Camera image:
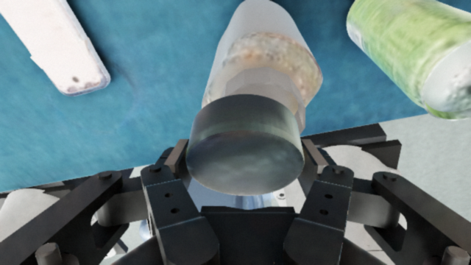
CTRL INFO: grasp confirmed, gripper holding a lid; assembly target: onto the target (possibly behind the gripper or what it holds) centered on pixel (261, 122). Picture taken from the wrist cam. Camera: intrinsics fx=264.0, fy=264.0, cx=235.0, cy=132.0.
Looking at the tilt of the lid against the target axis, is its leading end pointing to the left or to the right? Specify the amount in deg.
0°

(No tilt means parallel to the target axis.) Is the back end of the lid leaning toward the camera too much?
No

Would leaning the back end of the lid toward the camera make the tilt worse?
No

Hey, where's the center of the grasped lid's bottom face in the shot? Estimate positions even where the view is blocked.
(244, 133)

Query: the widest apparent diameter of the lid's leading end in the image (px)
106 px

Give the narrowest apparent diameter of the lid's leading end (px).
69 px

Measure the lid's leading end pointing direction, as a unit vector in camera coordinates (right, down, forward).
[0.02, -0.76, 0.65]

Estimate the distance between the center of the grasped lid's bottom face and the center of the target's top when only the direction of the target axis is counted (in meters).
0.0118 m

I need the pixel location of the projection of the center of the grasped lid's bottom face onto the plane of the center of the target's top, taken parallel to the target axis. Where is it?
(244, 122)
